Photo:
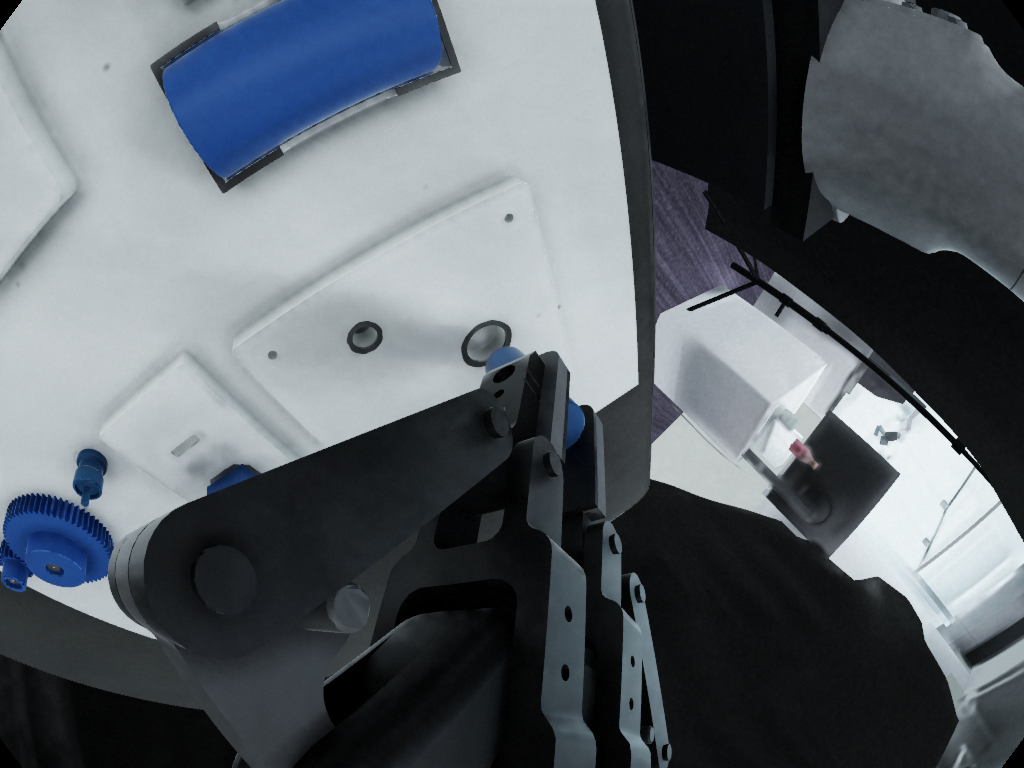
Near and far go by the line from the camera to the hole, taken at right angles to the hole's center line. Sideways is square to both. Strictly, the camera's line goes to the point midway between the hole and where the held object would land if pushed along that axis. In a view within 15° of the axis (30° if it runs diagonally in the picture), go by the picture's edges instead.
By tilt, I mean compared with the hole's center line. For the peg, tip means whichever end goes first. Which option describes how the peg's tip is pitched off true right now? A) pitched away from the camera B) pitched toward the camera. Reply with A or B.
A

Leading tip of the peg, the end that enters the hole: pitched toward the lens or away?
Away
